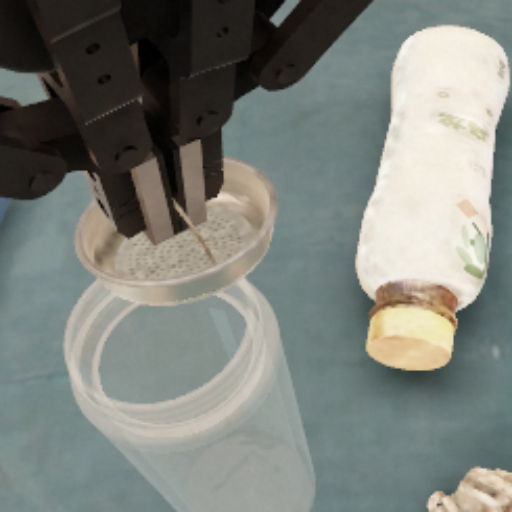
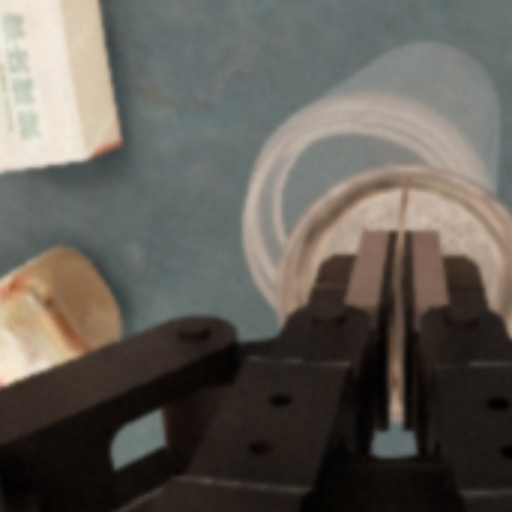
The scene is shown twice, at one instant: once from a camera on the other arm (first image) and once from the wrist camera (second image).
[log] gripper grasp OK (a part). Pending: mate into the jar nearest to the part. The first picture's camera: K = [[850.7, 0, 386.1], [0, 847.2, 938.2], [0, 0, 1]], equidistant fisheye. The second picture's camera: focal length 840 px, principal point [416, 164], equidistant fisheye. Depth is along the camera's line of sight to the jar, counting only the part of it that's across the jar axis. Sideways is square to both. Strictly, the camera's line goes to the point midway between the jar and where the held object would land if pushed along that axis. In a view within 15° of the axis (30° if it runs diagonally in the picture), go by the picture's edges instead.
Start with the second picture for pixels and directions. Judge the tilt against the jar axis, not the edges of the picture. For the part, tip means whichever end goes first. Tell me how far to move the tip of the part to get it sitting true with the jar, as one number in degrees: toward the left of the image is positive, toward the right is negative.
-2°
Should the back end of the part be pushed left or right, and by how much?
Left, 2°
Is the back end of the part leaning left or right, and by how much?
Right, 2°
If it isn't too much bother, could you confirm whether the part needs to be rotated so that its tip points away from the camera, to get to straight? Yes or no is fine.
No
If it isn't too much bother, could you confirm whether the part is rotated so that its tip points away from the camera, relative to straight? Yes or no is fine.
Yes
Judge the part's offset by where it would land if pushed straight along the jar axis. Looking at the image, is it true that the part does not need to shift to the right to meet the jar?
Yes
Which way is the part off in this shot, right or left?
It's off to the right.
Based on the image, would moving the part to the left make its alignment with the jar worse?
No
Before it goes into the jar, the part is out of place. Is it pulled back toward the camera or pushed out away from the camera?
Pulled back
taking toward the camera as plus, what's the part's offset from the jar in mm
+6.4 mm
